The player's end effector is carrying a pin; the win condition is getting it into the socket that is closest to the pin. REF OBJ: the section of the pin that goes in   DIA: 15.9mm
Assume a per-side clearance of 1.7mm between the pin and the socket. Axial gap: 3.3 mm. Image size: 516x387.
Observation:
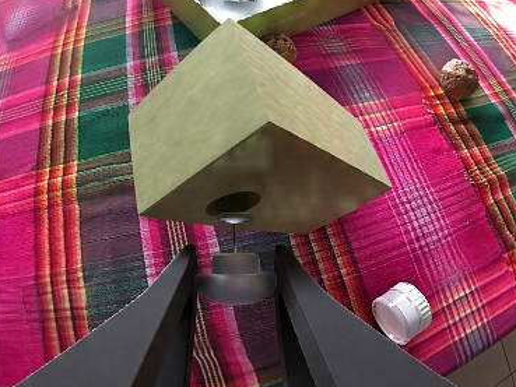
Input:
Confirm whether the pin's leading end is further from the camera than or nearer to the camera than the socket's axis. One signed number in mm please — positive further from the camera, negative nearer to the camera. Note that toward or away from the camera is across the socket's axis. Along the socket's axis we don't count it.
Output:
-0.6
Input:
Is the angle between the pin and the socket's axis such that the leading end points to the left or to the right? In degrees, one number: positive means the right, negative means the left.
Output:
14
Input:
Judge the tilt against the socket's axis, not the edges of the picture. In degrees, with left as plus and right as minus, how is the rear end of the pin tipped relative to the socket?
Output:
+14°
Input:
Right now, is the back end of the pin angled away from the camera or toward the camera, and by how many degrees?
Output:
Away from the camera, 12 degrees
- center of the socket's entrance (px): (233,204)
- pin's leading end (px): (234,213)
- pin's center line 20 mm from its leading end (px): (235,273)
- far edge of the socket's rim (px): (235,214)
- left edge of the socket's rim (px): (205,212)
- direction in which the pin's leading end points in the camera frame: [-0.03, -0.95, 0.31]
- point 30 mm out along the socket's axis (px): (257,290)
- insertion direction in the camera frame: [-0.27, -0.83, 0.48]
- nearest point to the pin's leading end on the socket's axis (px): (235,213)
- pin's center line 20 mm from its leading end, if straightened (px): (250,270)
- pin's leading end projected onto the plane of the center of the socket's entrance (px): (231,204)
